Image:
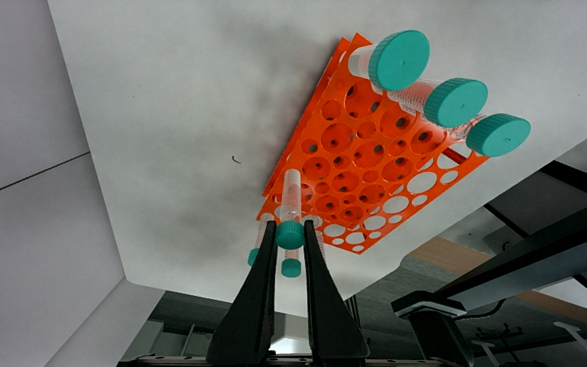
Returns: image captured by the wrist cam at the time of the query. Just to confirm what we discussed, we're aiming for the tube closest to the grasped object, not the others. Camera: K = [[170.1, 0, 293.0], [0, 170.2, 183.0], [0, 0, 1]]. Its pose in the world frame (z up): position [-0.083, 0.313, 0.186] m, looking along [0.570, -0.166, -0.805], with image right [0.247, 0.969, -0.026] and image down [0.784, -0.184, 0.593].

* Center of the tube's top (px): x=290, y=219
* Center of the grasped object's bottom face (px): x=290, y=229
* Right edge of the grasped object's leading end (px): x=304, y=230
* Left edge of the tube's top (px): x=279, y=218
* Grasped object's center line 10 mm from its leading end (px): x=289, y=241
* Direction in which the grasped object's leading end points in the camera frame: [0.03, -0.59, 0.81]
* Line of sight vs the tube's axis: 48°
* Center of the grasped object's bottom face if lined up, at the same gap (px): x=290, y=224
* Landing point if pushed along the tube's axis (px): x=290, y=224

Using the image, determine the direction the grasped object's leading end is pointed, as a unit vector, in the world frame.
[0.01, 0.00, -1.00]

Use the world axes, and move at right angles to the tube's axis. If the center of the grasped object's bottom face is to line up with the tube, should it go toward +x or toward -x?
-x

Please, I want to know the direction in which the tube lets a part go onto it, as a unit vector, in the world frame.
[0.00, 0.00, -1.00]

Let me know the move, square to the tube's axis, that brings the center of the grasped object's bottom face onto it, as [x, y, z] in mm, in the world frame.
[-5.5, 1.2, 0.0]

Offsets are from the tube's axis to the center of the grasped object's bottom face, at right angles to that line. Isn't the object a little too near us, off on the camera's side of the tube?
No

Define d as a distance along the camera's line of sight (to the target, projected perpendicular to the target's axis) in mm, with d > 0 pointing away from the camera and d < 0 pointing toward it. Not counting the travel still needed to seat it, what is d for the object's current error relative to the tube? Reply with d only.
5.6
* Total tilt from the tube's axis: 1°
